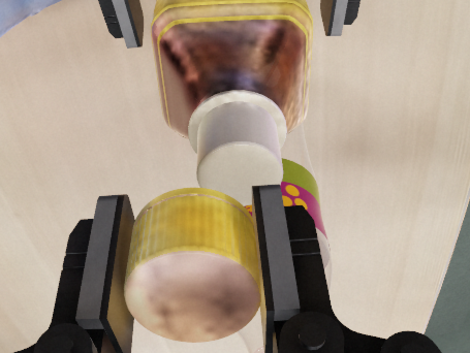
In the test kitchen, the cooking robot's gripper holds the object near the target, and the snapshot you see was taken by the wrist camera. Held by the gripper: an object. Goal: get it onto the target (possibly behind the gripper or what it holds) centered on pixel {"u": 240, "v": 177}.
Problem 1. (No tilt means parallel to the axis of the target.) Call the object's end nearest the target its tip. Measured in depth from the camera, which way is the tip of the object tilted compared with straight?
Away from the camera
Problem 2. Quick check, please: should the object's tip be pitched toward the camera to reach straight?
Yes
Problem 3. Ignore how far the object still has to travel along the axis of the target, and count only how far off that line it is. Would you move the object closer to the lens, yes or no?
No
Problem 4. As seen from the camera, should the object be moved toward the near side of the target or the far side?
far
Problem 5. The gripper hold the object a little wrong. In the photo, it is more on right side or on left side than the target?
Left side
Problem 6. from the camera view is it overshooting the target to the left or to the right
to the left
